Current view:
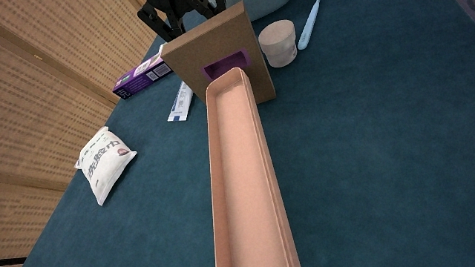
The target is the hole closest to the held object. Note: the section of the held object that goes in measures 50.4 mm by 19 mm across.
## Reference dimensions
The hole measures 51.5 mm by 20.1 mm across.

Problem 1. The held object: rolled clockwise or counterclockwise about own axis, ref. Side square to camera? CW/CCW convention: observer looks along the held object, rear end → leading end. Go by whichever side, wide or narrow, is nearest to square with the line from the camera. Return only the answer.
counterclockwise

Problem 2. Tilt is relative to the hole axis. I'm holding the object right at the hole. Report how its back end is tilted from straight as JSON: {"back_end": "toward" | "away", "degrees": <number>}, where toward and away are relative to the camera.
{"back_end": "toward", "degrees": 1.7}

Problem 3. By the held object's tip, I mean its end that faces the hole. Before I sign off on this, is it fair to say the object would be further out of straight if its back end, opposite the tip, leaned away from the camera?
No
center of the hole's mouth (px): (225, 66)
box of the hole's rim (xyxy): [203, 50, 248, 80]
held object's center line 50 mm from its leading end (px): (231, 112)
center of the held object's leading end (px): (226, 79)
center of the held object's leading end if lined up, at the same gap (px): (225, 76)

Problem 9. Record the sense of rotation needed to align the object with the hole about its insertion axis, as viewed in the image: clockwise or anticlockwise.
clockwise

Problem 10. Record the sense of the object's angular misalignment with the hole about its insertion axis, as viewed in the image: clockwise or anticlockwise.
anticlockwise
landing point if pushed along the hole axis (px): (226, 69)

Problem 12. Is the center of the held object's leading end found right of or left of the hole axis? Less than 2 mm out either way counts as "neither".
neither

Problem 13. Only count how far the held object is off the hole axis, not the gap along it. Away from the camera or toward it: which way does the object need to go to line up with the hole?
toward

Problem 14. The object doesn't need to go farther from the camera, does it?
No, it doesn't.
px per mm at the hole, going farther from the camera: 0.7
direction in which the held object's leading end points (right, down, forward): [-0.14, -0.83, 0.54]

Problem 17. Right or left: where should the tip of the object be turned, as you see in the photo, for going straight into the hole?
right

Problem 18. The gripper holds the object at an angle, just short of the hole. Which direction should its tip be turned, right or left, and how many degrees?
Right, 5.3 degrees
